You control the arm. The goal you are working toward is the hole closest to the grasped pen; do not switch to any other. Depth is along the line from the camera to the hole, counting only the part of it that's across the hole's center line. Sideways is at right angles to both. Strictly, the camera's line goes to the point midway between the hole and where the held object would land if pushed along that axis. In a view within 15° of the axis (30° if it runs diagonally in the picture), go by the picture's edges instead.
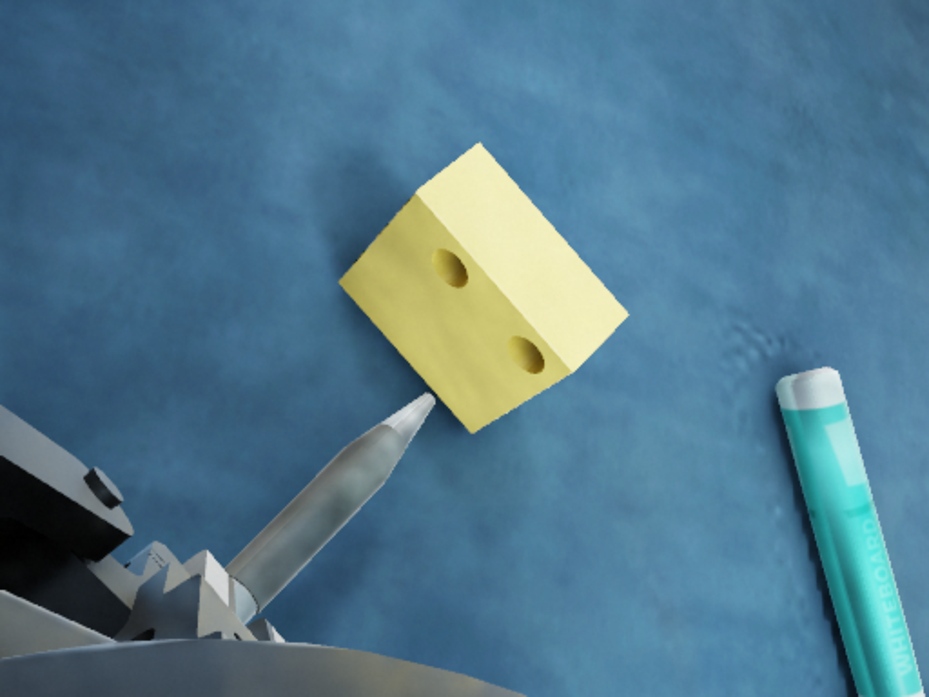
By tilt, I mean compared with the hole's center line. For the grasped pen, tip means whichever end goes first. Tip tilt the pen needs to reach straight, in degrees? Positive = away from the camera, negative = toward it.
-6°
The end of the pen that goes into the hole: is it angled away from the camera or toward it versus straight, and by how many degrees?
Away from the camera, 6°
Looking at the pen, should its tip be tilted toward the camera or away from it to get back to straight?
toward
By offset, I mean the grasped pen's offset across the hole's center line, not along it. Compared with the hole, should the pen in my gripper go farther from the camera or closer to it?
It should go closer to the camera.
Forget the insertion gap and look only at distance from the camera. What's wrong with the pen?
Too far from the camera.
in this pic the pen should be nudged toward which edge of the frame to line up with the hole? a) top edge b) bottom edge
b
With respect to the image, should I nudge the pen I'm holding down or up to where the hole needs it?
down
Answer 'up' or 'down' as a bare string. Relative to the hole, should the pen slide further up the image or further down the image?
down
